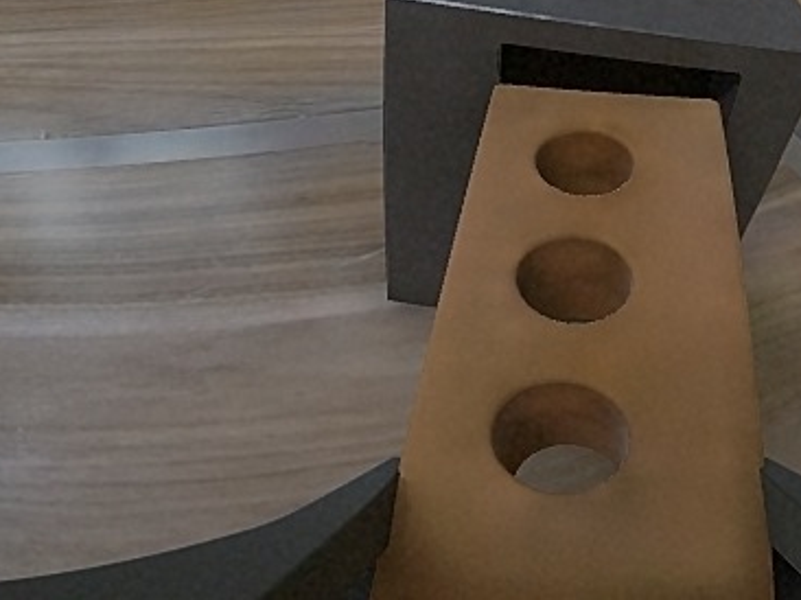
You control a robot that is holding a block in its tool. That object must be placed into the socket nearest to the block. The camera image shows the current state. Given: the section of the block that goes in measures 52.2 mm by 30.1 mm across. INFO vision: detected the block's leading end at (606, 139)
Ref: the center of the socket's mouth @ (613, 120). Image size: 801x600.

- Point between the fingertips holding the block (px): (579, 498)
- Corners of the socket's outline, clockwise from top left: (499, 42), (750, 74), (707, 183), (483, 160)
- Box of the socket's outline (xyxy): [483, 42, 750, 183]
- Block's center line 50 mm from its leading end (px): (594, 324)
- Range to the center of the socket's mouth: 15.8 cm
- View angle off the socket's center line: 41°
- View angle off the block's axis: 44°
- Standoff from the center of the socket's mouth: 2.6 mm
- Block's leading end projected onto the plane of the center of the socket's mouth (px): (606, 132)
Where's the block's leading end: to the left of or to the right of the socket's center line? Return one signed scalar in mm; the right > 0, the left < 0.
-1.9
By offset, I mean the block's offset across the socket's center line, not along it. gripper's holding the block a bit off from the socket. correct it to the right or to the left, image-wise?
to the right
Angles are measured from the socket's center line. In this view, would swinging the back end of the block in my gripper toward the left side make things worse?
Yes
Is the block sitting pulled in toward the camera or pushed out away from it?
Pushed out away from the camera, 3.4 mm.
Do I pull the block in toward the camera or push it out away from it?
Pull it in toward the camera, 3.4 mm.
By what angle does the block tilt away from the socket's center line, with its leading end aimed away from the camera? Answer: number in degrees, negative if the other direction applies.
-1
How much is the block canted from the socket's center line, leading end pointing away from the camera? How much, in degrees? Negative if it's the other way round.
-1
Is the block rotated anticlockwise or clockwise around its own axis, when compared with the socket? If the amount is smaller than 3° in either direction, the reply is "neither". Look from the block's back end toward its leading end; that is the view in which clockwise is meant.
Anticlockwise
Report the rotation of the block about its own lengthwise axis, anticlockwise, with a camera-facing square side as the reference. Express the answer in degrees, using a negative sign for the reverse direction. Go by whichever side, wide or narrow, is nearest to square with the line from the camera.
-1
